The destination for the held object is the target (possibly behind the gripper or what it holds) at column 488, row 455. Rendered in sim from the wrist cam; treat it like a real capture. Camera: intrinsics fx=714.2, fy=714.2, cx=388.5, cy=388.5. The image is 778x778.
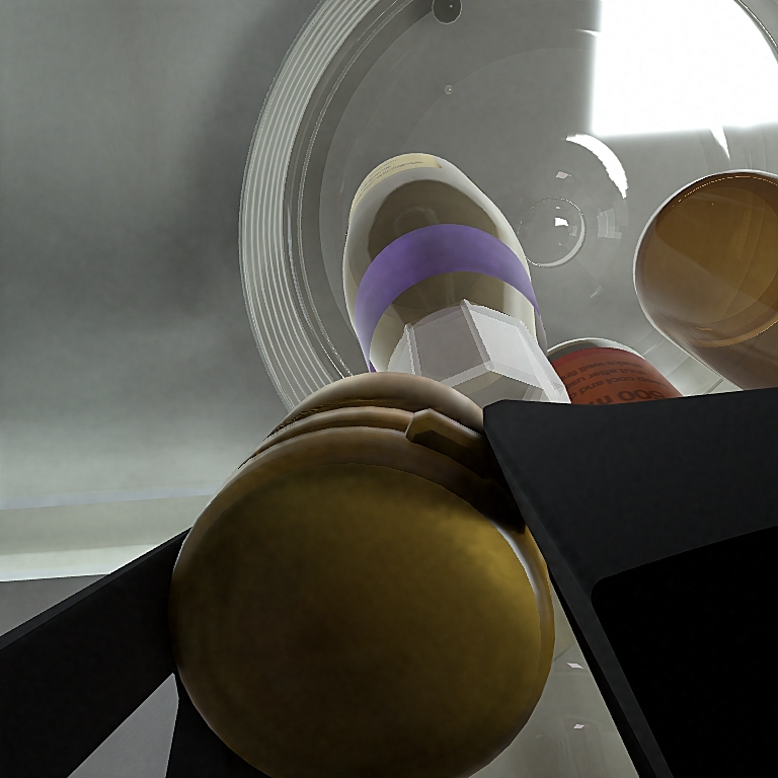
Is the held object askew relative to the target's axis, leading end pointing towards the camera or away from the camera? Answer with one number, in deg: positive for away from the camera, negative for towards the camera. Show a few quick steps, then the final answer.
Leading end at (388, 499)
30 mm back along its center line: (359, 619)
If it were straight, that would be at (395, 675)
The difference has a component of 54.7 px towards the camera
At about 8.79 px/mm, that's 54.7 / 8.79 = 6.2 mm
Its back end leans asin(6.2 / 30) = 12° that way, so its leading end points away from the camera
So: 12
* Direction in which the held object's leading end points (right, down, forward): [0.09, -0.20, 0.98]
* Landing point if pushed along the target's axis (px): (387, 463)
